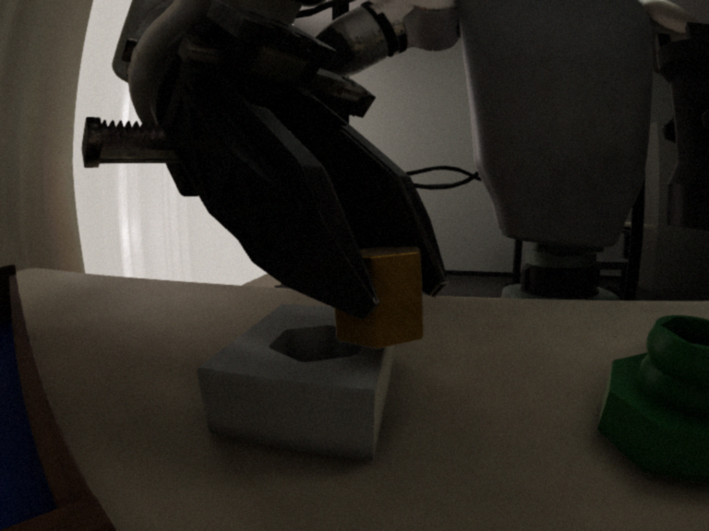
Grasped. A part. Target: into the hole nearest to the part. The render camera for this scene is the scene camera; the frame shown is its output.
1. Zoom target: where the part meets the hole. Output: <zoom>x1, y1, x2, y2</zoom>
<zoom>180, 40, 620, 480</zoom>
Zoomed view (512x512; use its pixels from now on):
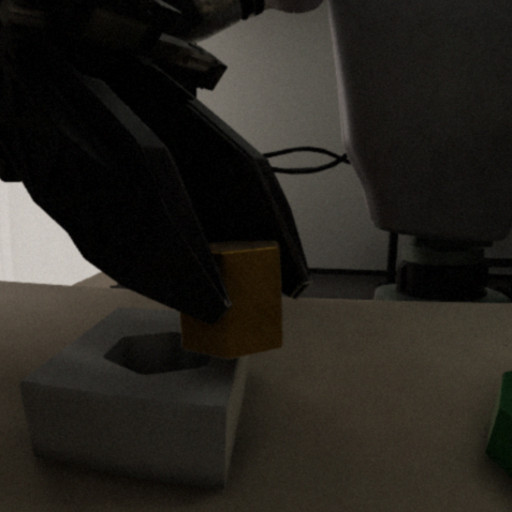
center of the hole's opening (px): (160, 350)
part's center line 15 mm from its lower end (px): (230, 270)
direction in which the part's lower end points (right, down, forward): [0.07, 0.99, 0.12]
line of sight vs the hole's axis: 67.7°
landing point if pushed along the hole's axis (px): (234, 356)

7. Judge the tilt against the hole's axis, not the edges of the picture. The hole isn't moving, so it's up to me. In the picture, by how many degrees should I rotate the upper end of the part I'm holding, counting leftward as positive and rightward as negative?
-3.7°

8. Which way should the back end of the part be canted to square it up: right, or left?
It should be canted right.

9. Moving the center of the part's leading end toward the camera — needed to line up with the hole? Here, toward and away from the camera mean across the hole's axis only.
no

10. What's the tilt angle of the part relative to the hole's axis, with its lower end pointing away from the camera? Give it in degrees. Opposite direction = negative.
-3.2
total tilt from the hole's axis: 4.9°
